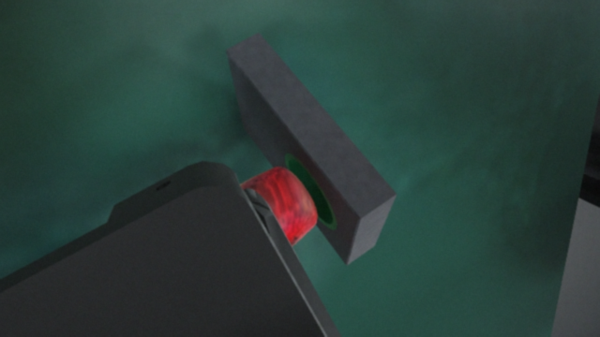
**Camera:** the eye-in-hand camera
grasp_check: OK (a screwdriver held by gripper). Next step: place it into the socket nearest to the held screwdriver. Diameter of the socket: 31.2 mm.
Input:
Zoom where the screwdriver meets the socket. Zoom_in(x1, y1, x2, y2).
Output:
zoom_in(200, 130, 380, 310)
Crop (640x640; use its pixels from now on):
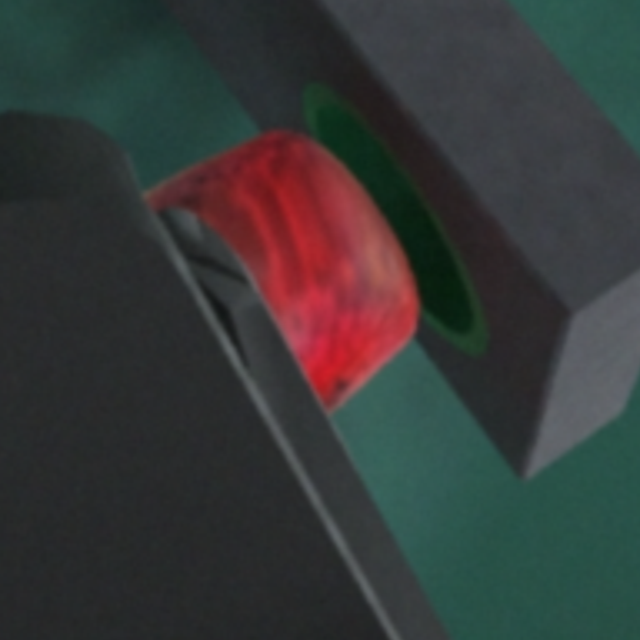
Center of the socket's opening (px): (392, 219)
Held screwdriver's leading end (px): (353, 225)
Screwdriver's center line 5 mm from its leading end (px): (315, 251)
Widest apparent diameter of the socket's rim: 271 px
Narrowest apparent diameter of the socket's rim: 63 px
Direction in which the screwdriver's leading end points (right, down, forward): [0.79, -0.52, 0.32]
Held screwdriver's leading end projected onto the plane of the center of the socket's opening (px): (410, 189)

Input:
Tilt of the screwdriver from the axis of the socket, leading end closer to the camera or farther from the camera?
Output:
Farther

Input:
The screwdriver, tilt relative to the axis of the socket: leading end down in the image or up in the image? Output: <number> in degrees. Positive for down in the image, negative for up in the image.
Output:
-1

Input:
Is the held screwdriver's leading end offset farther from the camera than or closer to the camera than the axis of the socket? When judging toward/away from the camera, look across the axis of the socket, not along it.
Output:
Closer

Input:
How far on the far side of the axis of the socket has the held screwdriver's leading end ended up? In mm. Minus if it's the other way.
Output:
-14.7

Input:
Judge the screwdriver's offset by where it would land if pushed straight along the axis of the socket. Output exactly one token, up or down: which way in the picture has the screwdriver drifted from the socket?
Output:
up
